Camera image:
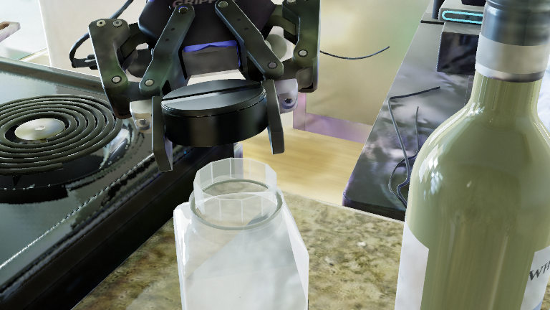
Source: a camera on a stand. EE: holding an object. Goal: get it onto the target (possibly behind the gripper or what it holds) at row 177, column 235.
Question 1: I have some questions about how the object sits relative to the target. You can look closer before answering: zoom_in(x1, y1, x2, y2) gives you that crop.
zoom_in(80, 70, 280, 270)
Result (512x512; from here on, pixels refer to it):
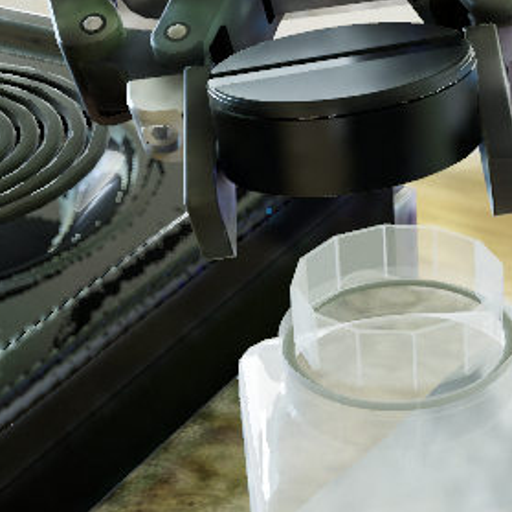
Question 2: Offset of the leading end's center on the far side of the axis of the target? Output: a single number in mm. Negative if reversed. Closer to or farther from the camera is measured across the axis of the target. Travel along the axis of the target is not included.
-12.1
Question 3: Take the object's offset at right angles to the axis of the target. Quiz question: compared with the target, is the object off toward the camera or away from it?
Toward it
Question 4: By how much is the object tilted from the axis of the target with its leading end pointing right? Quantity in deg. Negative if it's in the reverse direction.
5
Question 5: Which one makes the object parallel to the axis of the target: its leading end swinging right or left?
left
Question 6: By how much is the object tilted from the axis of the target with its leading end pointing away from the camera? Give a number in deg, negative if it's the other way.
-7
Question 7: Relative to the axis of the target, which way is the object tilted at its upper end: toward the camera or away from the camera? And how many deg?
7 degrees away
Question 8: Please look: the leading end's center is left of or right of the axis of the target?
left
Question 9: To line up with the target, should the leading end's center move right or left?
right
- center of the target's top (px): (398, 276)
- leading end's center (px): (353, 148)
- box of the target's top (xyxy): [292, 224, 503, 334]
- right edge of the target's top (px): (505, 270)
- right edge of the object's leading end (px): (484, 131)
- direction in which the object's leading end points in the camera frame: [0.11, 0.92, 0.38]
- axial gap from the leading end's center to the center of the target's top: 39.0 mm
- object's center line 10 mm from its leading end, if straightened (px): (351, 104)
